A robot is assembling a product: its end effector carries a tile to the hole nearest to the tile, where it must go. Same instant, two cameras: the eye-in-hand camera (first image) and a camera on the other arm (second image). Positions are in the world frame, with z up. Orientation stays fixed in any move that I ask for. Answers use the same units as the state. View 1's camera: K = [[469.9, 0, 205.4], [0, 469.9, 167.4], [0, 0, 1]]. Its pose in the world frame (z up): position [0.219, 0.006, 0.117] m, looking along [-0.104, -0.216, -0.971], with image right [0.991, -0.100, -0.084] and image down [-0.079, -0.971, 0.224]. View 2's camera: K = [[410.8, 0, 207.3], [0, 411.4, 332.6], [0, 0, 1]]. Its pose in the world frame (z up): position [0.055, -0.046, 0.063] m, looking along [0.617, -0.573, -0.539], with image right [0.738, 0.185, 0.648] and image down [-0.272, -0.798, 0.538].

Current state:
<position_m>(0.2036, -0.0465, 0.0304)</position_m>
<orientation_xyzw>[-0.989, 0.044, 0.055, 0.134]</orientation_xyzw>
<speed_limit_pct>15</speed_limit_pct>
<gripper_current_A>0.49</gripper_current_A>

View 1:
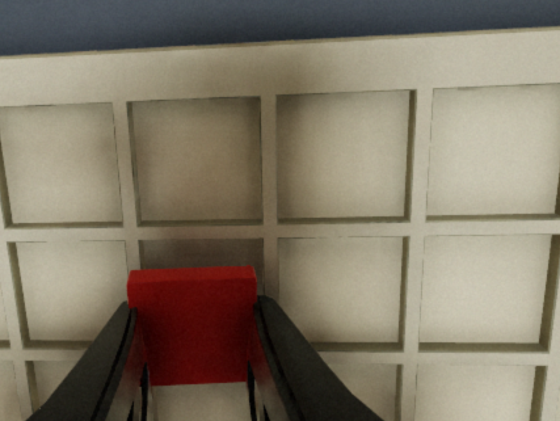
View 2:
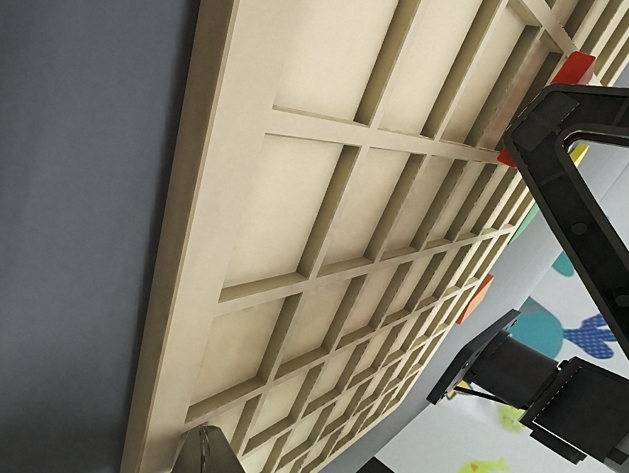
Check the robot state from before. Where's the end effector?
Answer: (0.2036, -0.0465, 0.0304)
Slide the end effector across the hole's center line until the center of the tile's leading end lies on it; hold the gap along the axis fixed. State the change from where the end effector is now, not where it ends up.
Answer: (0.0019, 0.0024, 0.0000)
